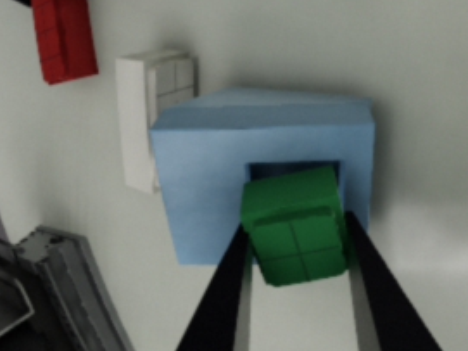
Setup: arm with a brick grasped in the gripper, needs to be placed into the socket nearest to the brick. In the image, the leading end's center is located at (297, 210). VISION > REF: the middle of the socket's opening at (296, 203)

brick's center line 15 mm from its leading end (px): (299, 236)
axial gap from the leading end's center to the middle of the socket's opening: 2.0 mm
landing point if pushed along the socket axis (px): (297, 207)
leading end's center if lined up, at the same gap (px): (296, 206)
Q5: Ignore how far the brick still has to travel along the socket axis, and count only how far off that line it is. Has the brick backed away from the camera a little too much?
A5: Yes
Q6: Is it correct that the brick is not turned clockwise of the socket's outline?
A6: Yes
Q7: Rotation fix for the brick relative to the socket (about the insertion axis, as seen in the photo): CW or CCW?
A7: CW
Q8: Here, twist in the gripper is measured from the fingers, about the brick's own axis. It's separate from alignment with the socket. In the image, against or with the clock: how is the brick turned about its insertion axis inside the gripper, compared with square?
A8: against the clock
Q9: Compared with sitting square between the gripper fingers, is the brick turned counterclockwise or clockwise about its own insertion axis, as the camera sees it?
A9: Counterclockwise
